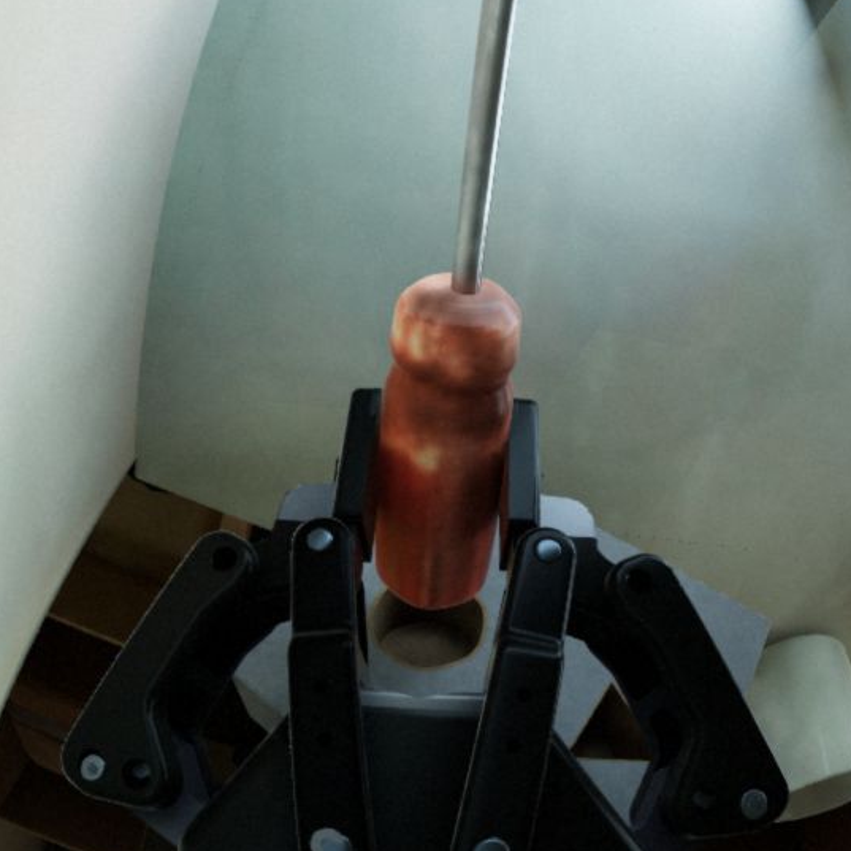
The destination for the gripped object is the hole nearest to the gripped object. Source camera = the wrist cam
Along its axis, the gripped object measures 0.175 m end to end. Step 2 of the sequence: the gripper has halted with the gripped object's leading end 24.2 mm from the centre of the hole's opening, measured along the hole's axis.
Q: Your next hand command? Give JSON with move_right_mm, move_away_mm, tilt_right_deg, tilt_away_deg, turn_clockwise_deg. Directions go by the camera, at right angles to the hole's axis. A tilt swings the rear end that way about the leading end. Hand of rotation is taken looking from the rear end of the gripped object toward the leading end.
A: {"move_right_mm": -0.2, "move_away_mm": -0.4, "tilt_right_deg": -1, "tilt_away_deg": 1, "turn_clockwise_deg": 0}
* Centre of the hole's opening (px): [428, 619]
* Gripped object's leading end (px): [432, 570]
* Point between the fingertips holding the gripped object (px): [444, 414]
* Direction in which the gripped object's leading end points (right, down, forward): [-0.11, 0.70, 0.70]
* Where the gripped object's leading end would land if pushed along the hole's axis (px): [428, 618]
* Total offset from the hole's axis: 0.4 mm
